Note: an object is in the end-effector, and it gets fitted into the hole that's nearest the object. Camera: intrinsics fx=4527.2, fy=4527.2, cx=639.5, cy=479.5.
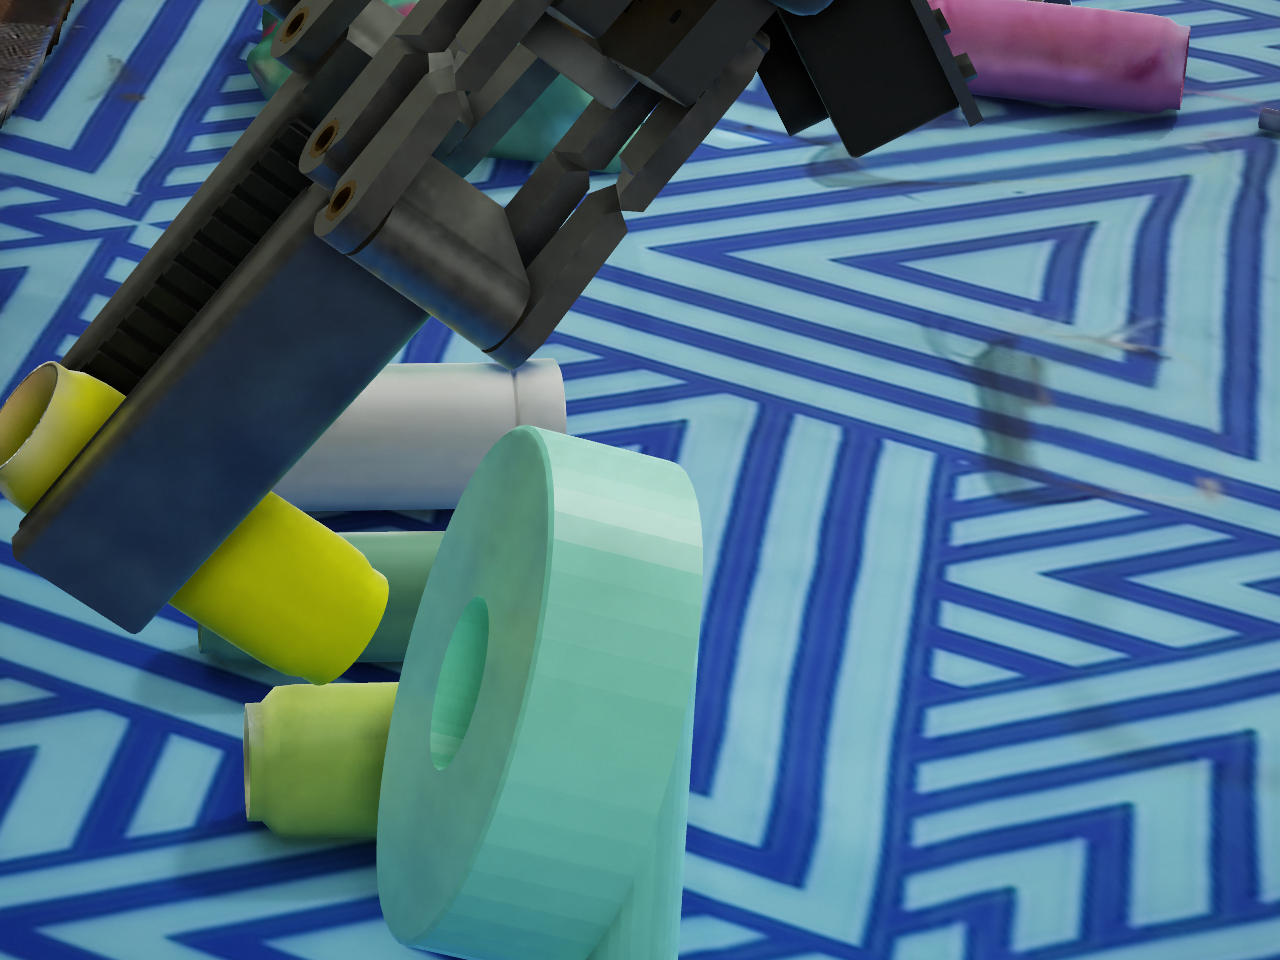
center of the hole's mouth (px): [459, 682]
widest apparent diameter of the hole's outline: 179 px
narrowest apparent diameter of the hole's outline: 42 px
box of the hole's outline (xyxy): [430, 596, 488, 769]
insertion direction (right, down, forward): [0.93, 0.24, 0.26]
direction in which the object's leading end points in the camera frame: [0.75, 0.51, 0.41]
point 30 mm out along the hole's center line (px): [254, 634]
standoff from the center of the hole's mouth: 16.4 mm
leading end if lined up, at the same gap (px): [348, 656]
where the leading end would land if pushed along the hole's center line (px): [457, 655]

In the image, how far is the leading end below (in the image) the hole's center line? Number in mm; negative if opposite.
-3.7

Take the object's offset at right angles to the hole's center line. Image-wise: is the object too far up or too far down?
Too far up

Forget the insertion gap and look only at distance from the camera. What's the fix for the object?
Move it toward the camera.

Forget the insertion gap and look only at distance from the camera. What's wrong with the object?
Too far from the camera.

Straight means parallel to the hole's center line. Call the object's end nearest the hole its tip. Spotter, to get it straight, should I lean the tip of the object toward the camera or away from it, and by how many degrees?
Toward the camera, 11.5°

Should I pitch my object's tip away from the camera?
No.

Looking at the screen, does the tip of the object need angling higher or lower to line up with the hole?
Higher

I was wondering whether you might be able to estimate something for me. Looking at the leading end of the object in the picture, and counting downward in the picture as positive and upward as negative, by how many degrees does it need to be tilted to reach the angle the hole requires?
-17.7°
